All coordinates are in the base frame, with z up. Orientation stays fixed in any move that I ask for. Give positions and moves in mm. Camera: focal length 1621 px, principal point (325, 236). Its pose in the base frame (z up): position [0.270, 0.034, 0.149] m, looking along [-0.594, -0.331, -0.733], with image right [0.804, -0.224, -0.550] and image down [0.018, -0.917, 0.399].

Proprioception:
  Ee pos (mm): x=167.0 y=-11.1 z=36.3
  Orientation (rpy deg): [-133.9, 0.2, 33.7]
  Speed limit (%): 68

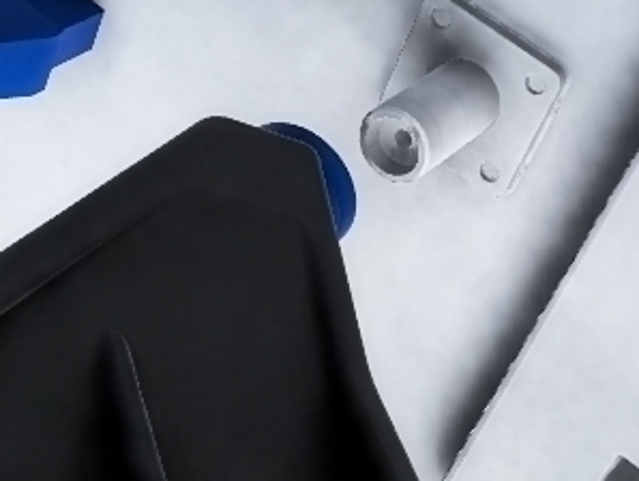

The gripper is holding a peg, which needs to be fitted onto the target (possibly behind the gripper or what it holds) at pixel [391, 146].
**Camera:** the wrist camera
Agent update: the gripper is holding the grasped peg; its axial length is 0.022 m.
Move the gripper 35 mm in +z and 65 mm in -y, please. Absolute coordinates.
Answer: x=167.0 y=-76.1 z=71.3
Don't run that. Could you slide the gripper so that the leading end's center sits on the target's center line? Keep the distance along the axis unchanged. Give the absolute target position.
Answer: x=175.9 y=-9.1 z=36.3
